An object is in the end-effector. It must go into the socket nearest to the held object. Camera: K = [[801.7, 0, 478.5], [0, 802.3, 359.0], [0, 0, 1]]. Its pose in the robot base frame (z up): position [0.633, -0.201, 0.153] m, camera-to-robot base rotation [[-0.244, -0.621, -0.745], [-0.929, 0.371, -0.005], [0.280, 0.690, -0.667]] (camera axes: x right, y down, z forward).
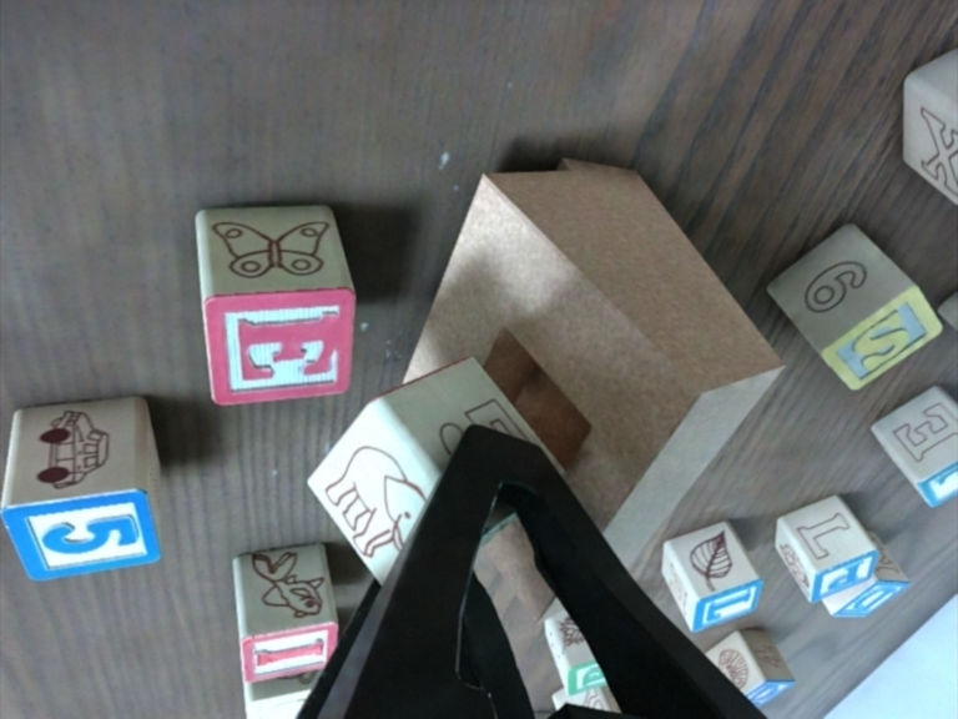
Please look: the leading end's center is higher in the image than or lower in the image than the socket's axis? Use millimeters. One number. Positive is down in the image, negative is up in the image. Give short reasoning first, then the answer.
Leading end at (481, 450), socket at (518, 423)
Gap along the axis ≈ 11.3 mm
Pushed straight in, it lands at (521, 437)
Its miss has a component of 14.2 px down in the image
Scale that way ≈ 4.67 px/mm
Offset = 14.2 / 4.67 = 3.0 mm
So: 3.0
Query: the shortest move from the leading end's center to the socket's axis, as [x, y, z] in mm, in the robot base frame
[2.0, -0.5, -2.3]
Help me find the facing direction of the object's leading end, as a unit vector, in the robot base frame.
[-0.56, -0.64, -0.53]
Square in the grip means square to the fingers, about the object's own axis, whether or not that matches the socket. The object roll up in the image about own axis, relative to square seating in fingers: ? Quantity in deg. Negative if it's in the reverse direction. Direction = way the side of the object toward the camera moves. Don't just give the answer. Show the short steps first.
Across its leading end, its midline runs from (437, 394) to (527, 508)
Square in the fingers, that would run from (433, 400) to (532, 503)
So it's rolled about 7° down in the image
So: -7
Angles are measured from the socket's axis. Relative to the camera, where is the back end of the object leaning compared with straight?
Toward the camera
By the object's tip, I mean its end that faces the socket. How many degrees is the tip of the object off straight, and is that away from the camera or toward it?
12°, away from the camera
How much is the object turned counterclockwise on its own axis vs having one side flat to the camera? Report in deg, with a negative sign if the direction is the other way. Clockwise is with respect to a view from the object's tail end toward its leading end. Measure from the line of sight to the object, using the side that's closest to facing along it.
11
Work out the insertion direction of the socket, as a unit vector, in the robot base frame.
[-0.54, -0.78, -0.32]
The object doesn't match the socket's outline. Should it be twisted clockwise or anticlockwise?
anticlockwise
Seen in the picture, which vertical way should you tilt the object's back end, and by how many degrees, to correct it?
Up, 9°
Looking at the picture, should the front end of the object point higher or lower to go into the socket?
lower
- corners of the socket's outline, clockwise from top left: (503, 323), (593, 426), (533, 522), (457, 421)
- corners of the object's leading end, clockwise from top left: (474, 352), (571, 470), (488, 542), (404, 433)
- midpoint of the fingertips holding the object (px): (464, 492)
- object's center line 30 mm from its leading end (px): (383, 508)
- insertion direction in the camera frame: [0.77, -0.17, 0.62]
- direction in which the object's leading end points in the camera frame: [0.58, -0.26, 0.77]
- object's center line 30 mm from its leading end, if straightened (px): (356, 490)
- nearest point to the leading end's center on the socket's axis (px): (478, 436)
